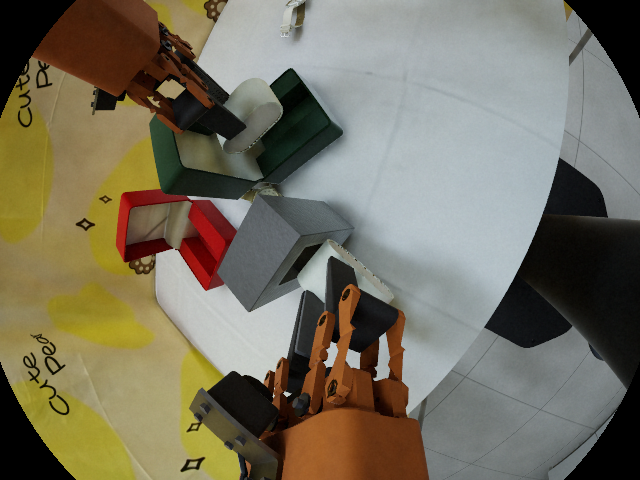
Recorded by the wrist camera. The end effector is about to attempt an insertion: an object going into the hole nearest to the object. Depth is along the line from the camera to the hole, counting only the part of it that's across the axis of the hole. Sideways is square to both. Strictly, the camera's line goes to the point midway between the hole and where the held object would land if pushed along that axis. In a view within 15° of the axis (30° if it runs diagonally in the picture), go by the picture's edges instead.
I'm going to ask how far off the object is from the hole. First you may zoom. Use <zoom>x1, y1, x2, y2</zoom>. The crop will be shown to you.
<zoom>250, 190, 370, 310</zoom>
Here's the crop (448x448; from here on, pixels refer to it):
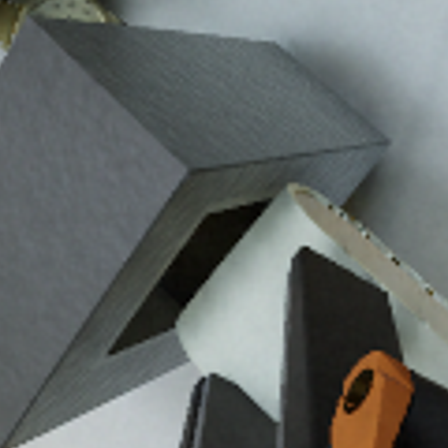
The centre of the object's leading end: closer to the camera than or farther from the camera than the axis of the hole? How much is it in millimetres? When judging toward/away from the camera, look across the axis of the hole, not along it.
Unclear from this view: probably between 6 mm farther and 20 mm farther. I'd look again from closer, or from another side.
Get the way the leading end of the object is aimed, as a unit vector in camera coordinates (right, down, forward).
[-0.71, -0.64, 0.28]
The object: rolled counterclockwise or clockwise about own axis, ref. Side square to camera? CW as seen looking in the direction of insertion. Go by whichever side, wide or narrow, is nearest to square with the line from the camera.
Counterclockwise
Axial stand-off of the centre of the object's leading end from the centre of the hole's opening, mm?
0 mm
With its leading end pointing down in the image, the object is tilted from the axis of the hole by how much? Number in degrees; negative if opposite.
1
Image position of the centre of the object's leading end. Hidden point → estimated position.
[237, 249]
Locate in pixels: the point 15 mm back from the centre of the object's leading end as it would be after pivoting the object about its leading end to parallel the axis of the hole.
[282, 292]
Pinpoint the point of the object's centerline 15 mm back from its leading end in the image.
[283, 291]
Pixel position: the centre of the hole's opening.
[199, 274]
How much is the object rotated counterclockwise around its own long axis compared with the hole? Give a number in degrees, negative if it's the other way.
-9
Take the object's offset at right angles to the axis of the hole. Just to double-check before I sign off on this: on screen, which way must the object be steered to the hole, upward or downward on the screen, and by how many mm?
Downward, 10 mm
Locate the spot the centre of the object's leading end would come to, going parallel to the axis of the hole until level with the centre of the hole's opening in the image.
[237, 249]
